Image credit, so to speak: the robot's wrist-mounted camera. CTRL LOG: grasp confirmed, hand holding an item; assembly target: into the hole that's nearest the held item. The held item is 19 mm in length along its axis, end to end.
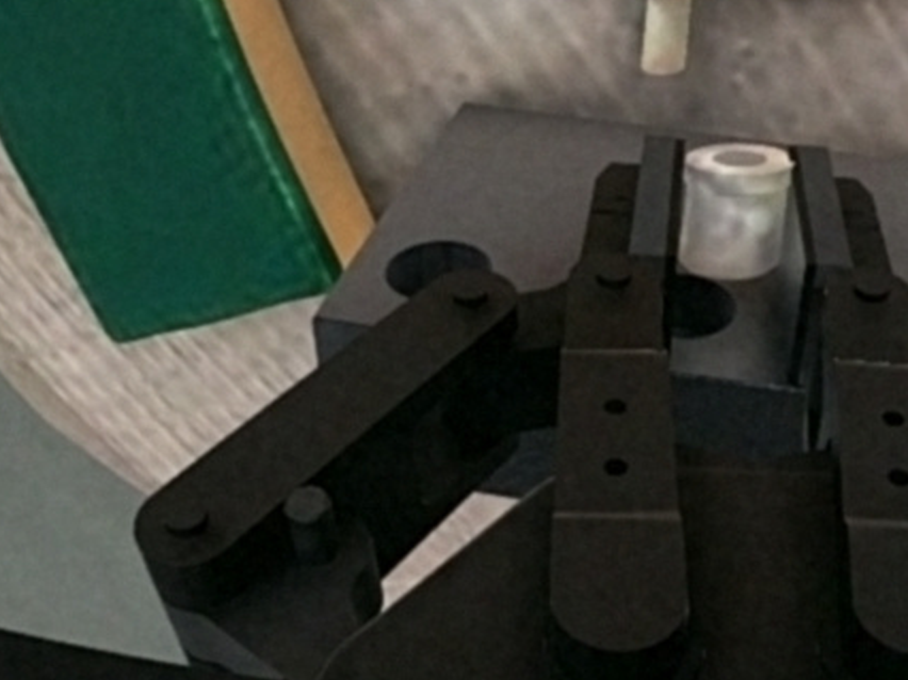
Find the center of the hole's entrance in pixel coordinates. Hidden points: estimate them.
[680, 304]
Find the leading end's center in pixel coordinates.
[726, 265]
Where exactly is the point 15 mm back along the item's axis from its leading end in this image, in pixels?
[736, 178]
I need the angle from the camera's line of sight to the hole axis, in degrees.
55.7°
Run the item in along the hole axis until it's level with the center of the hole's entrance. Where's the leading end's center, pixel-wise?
[722, 297]
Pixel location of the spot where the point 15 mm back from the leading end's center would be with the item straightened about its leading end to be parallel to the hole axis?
[735, 185]
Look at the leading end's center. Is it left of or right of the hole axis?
right
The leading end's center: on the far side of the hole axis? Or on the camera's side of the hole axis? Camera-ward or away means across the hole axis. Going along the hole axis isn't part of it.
far side
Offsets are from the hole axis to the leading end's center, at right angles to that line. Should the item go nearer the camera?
Yes
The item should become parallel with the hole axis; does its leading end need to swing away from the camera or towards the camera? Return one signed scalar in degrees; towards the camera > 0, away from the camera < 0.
-11.9
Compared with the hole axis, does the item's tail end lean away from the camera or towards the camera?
away
